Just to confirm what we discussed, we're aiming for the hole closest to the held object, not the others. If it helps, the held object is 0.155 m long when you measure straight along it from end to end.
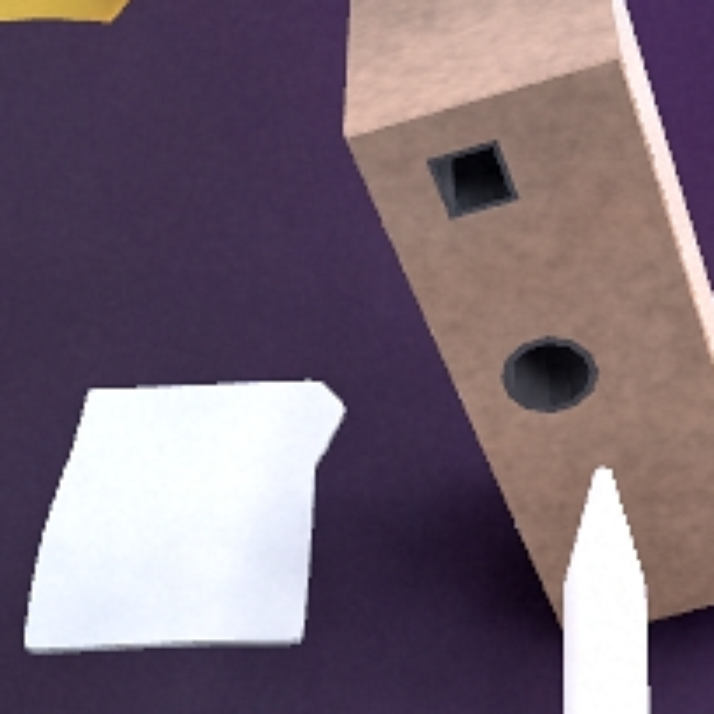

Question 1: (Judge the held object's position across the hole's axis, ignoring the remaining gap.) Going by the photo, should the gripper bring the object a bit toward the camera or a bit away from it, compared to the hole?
A bit away from the camera, 6.1 mm.
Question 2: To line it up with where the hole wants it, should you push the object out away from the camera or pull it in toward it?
Push out
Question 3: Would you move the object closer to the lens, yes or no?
No
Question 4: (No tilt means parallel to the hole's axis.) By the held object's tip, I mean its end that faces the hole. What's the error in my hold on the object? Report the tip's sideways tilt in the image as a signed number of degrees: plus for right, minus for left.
4.7°
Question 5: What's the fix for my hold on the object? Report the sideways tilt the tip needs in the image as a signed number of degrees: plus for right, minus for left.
-4.7°
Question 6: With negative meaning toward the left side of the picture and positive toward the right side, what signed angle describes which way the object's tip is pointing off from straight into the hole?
+4.7°
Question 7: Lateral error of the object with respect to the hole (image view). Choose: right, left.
Right
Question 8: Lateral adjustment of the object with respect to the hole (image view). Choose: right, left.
Left
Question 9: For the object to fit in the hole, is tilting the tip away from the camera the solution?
Yes
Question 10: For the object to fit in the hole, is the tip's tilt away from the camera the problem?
No
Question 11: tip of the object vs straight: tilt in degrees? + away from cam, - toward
-12.6°
